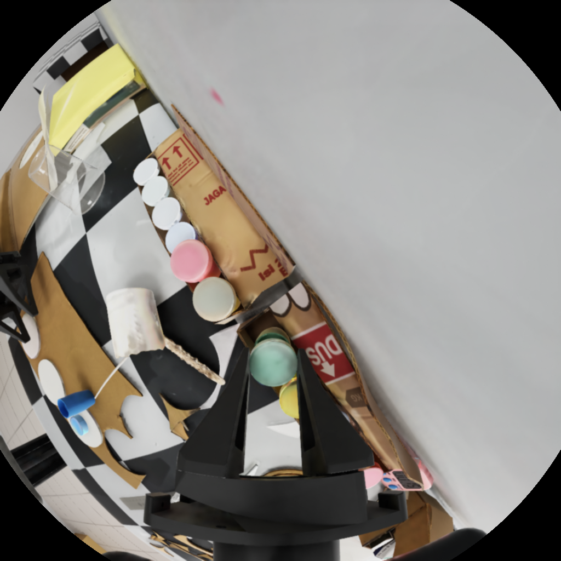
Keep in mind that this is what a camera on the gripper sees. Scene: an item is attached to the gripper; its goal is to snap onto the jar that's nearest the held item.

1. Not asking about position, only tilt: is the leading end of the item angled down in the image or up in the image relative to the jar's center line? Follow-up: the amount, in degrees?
Up, 4 degrees
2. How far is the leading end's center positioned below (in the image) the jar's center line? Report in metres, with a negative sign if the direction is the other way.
0.005
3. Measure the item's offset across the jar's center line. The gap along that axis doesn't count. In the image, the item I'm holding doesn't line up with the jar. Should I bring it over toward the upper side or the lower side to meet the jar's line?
upper
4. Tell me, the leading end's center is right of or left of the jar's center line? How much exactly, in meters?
Right, 0.001 m
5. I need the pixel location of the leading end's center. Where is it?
x=273, y=360
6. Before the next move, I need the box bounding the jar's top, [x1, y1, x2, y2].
[253, 332, 291, 368]
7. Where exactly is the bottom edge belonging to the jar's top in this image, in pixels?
x=272, y=368
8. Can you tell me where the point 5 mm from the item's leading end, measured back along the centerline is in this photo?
x=273, y=363
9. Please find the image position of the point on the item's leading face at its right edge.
x=296, y=360
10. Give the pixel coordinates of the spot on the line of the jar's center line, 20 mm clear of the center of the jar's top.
x=271, y=358
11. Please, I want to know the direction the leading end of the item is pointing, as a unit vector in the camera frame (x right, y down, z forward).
[-0.06, 0.02, 1.00]
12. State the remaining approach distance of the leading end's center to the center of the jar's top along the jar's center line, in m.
Hard to tell from nearly end-on: probably 0.000 to 0.009 m. A side view would settle it.
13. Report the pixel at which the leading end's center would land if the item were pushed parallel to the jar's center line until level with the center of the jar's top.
x=273, y=358
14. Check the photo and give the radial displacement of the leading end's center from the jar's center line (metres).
0.006 m
